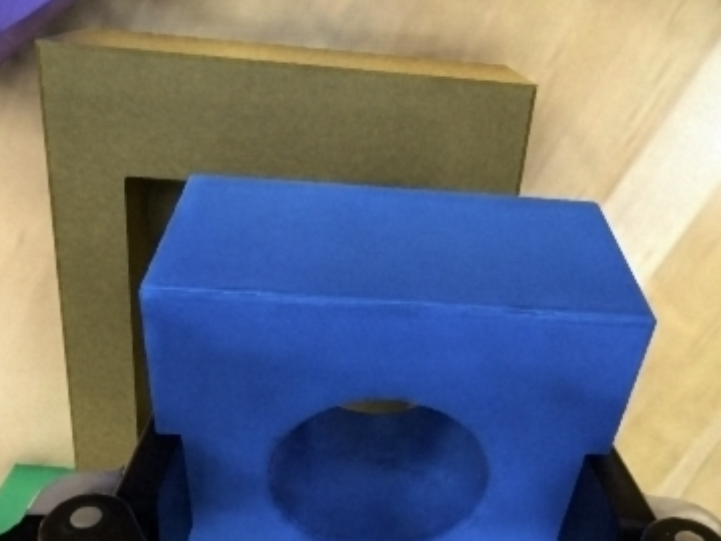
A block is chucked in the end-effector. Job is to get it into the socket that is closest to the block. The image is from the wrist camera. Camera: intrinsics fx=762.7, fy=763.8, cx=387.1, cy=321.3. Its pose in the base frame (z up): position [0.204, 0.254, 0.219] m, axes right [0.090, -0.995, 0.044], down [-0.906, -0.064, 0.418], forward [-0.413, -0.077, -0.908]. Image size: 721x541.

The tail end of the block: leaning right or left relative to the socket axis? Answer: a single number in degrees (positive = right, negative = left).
0
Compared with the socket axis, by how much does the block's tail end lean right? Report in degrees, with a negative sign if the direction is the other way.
0
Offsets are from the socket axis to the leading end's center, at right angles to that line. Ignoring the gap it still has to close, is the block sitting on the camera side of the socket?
Yes
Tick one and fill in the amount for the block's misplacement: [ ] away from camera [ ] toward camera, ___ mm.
Toward camera, 14.6 mm
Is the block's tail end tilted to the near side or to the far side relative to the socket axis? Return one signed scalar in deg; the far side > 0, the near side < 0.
12
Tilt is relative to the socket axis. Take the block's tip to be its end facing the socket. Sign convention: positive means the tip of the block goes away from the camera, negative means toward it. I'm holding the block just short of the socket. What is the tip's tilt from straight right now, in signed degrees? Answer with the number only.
-12
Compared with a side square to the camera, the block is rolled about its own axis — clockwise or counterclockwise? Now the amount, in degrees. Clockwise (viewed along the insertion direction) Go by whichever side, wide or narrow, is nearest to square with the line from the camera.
clockwise, 6°
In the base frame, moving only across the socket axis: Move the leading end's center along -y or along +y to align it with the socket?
+y
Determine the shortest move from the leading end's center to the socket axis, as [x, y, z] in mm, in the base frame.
[-14.5, 23.3, 0.0]
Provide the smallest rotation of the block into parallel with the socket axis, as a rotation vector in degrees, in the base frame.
[0, 12, 0]
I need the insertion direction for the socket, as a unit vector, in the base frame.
[0.00, 0.00, -1.00]
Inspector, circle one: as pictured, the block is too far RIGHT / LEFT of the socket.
Right
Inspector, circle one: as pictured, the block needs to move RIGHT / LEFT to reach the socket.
Left
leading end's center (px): (380, 348)
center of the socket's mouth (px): (281, 332)
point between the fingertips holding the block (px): (379, 414)
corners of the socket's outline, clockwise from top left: (123, 175), (444, 200), (412, 462), (137, 448)
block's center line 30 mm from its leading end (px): (383, 452)
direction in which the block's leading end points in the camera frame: [-0.02, -0.60, 0.80]
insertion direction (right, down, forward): [-0.04, -0.42, 0.91]
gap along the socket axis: 34.8 mm
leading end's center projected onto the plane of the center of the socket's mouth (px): (375, 286)
